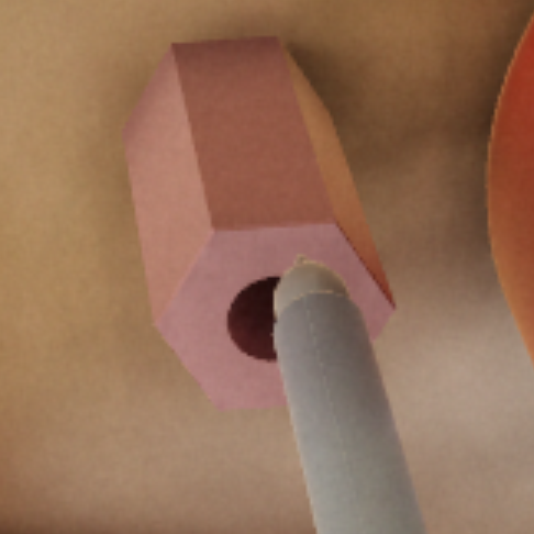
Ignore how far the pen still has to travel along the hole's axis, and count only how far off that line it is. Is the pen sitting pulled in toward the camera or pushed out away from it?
Pulled in toward the camera, 8 mm.
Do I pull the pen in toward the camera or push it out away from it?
Push it out away from the camera, 8 mm.
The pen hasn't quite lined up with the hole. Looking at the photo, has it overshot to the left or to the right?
It has overshot to the right.
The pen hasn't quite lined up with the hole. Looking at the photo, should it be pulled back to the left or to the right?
It should be pulled back to the left.
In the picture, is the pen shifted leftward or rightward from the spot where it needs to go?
It's shifted rightward.
